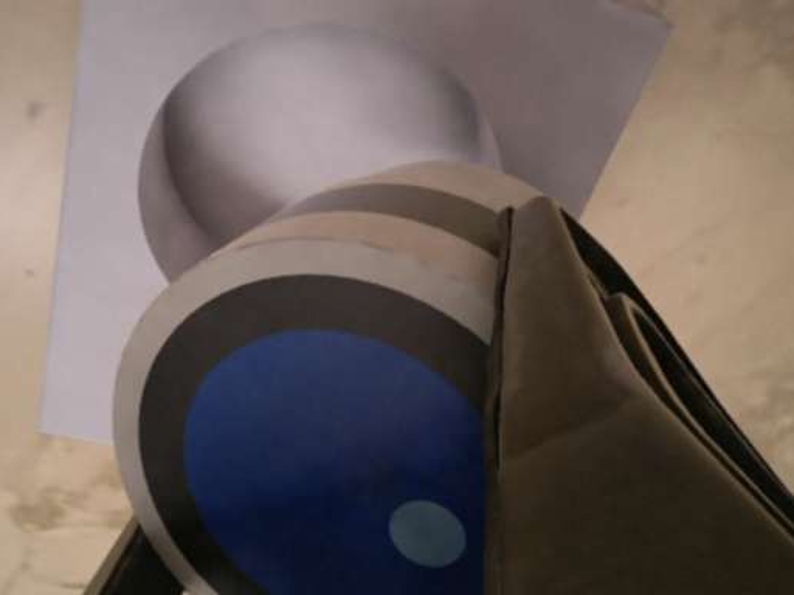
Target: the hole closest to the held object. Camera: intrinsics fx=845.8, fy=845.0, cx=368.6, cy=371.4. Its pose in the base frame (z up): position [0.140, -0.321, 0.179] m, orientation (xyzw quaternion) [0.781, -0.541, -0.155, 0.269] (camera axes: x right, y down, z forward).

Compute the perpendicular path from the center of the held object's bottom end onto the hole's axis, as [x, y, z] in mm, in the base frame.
[1.1, 19.6, 0.0]
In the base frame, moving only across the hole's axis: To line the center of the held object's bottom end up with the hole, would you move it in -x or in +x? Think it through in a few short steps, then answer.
Move right ≈ -16.8 mm, along [0.48, -0.88, 0.00]
Move away from the camera ≈ -10.3 mm, along [-0.88, -0.48, 0.00]
x: -16.8 × 0.48 + -10.3 × -0.88 = 1.0 mm
Final answer: +x
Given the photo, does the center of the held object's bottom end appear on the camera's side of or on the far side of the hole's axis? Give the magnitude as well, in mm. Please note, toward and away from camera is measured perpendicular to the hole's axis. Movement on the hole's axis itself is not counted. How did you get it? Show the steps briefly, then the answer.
Leading end at [445, 325], hole at [323, 211]
Gap along the axis ≈ 22.8 mm
Pushed straight in, it lands at [429, 252]
Its miss has a component of 55.2 px away from the camera
Scale that way ≈ 5.38 px/mm
Offset = 55.2 / 5.38 = 10.3 mm
Final answer: 10.3 mm to the far side
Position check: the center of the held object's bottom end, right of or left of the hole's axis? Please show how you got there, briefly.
Leading end at [445, 325], hole at [323, 211]
Gap along the axis ≈ 22.8 mm
Pushed straight in, it lands at [429, 252]
Its miss has a component of 99.9 px right
Scale that way ≈ 5.96 px/mm
Offset = 99.9 / 5.96 = 16.8 mm
Final answer: Right
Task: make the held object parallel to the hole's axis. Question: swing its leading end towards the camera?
Yes
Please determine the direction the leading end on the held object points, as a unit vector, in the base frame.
[-0.02, -0.39, -0.92]
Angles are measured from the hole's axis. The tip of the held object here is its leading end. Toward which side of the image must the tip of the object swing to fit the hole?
Left
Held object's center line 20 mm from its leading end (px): [409, 382]
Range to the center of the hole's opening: 14.2 cm
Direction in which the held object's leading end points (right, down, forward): [0.31, -0.42, 0.85]
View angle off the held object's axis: 26 degrees
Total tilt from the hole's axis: 23 degrees
